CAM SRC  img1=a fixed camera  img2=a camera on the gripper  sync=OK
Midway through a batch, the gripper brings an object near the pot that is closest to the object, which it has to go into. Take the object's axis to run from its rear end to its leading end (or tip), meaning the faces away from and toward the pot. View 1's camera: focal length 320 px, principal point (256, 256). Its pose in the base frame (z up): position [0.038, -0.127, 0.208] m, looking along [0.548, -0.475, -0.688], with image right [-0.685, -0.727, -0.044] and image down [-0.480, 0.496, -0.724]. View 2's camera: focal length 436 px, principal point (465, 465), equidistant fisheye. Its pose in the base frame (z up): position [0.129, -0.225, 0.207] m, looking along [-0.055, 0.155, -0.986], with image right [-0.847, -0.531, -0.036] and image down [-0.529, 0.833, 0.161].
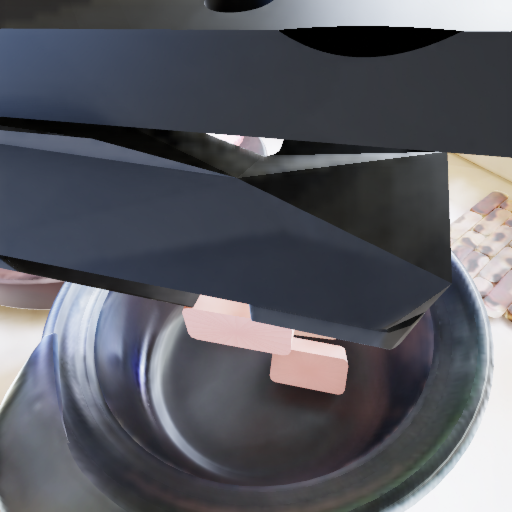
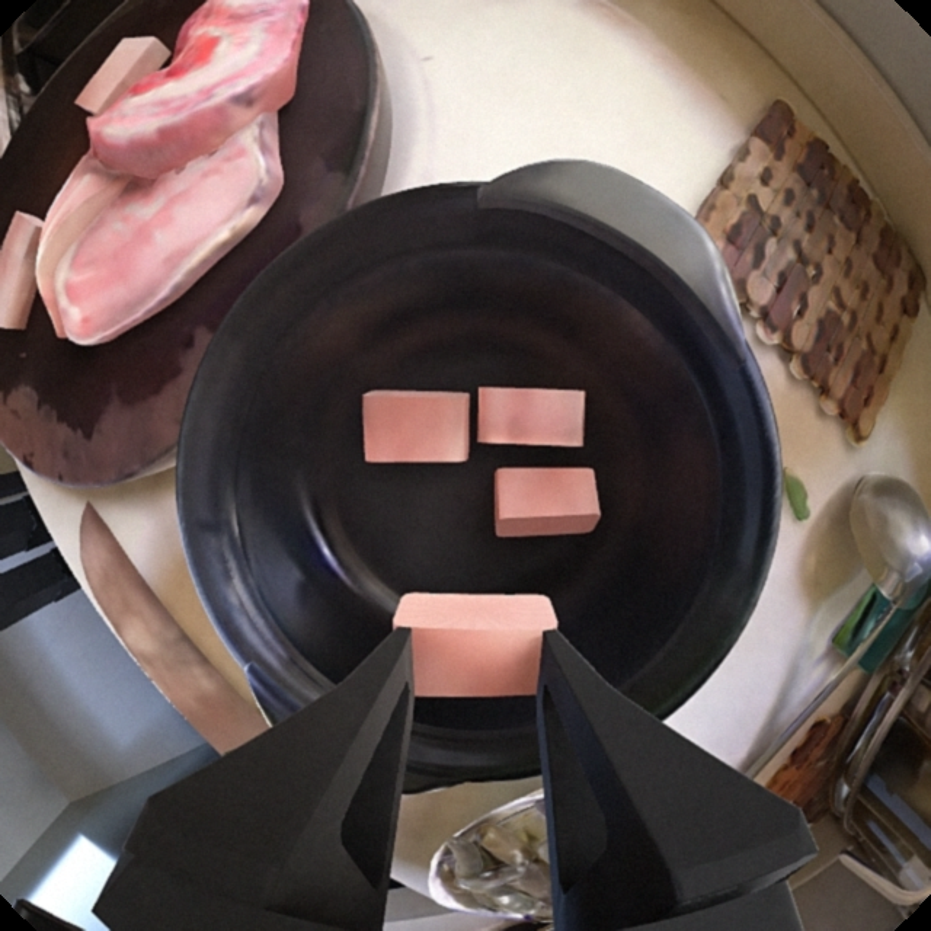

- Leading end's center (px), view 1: (245, 325)
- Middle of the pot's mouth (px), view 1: (256, 276)
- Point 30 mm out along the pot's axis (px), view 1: (253, 224)
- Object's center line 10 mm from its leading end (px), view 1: (243, 309)
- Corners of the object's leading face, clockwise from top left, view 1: (209, 297), (296, 313), (288, 358), (191, 338)
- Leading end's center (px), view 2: (475, 627)
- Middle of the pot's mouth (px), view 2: (466, 532)
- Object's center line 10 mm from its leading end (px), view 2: (475, 645)
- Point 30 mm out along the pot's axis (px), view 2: (461, 580)
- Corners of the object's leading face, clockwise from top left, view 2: (405, 592), (545, 592), (541, 656), (409, 656)
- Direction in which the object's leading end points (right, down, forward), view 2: [0.03, -0.14, 0.99]
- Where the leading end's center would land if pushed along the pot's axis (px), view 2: (475, 625)
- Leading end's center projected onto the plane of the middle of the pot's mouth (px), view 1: (245, 326)

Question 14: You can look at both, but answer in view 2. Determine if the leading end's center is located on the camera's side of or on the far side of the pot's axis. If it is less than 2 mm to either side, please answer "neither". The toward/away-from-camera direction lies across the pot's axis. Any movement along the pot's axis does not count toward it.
Far side

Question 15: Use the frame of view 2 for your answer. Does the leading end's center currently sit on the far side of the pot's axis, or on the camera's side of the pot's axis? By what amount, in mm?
27.5 mm to the far side

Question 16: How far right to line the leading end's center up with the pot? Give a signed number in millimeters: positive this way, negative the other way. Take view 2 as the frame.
-3.7

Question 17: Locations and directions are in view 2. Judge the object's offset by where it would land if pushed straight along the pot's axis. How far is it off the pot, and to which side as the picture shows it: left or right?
3.7 mm to the right

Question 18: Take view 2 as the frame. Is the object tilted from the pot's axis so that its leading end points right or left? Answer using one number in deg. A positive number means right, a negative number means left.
0

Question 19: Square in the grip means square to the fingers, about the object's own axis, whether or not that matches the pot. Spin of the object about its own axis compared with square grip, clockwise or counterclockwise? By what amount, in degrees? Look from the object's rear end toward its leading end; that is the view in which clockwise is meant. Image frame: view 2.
1° counterclockwise

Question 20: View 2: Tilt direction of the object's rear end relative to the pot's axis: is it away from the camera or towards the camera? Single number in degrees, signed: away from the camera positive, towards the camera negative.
-1
